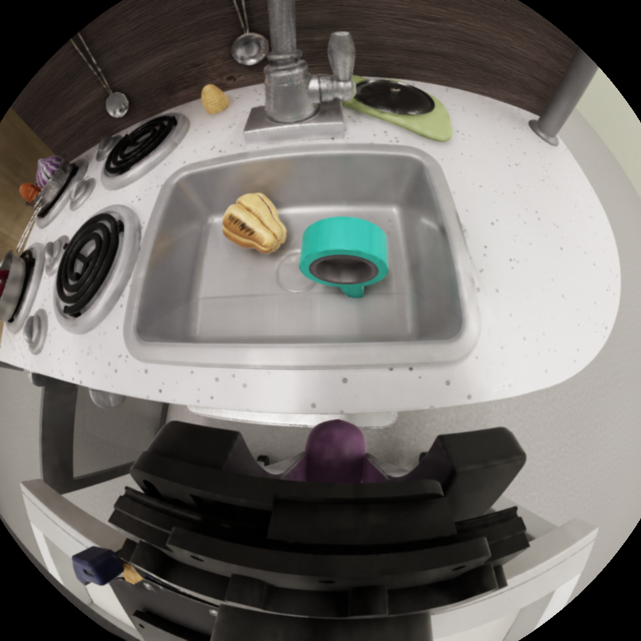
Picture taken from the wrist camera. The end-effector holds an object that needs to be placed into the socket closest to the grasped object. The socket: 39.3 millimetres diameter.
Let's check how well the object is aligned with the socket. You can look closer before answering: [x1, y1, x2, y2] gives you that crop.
[100, 210, 470, 580]
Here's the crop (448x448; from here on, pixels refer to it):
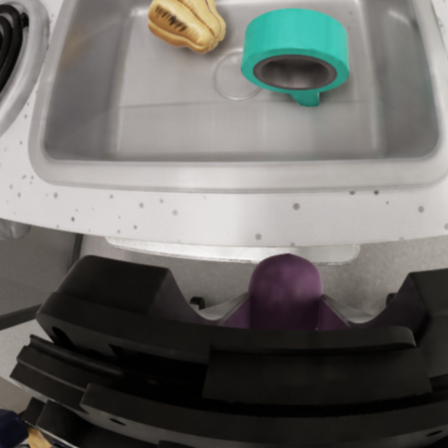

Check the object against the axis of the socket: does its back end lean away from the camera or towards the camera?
Towards

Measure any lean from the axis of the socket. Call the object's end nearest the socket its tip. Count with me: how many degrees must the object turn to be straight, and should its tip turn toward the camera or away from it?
2 degrees, toward the camera.
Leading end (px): (288, 253)
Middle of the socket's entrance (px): (294, 74)
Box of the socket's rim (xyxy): [260, 58, 329, 87]
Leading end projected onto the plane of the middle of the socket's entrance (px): (298, 73)
